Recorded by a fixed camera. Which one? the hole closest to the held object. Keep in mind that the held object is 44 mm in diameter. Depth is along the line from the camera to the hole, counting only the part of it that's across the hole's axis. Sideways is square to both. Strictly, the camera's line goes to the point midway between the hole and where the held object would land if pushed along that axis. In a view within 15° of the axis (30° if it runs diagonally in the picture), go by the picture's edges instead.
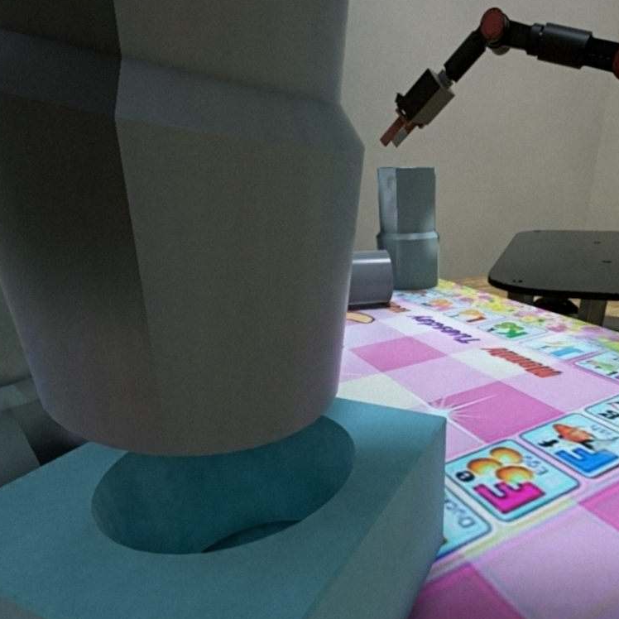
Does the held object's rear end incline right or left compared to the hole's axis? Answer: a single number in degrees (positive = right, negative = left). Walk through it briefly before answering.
Leading end at (206, 369)
30 mm back along its center line: (189, 168)
If it were straight, that would be at (153, 163)
The difference has a component of 33.8 px right
At about 8.38 px/mm, that's 33.8 / 8.38 = 4.0 mm
Its rear end leans asin(4.0 / 30) = 8° that way, so its leading end points left
So: 8
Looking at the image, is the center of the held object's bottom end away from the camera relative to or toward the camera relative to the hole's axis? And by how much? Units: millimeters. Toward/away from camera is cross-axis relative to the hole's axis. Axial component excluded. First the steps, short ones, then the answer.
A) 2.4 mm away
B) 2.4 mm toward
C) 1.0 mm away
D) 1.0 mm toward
Leading end at (206, 369), hole at (234, 463)
Gap along the axis ≈ 20.6 mm
Pushed straight in, it lands at (232, 470)
Its miss has a component of 6.5 px toward the camera
Scale that way ≈ 2.76 px/mm
Offset = 6.5 / 2.76 = 2.4 mm
So: B
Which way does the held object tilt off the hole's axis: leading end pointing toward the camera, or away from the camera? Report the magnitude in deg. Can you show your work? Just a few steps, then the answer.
If it were straight, the held object would be seen about 70° from end-on
It's seen about 60° from end-on
Its rear end leans 70 - 60 = 10° toward the camera, so its leading end points away from the camera
So: away, 10°
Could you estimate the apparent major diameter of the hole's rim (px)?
271 px
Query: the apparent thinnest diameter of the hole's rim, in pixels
134 px
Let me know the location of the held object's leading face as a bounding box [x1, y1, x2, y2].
[38, 315, 338, 455]
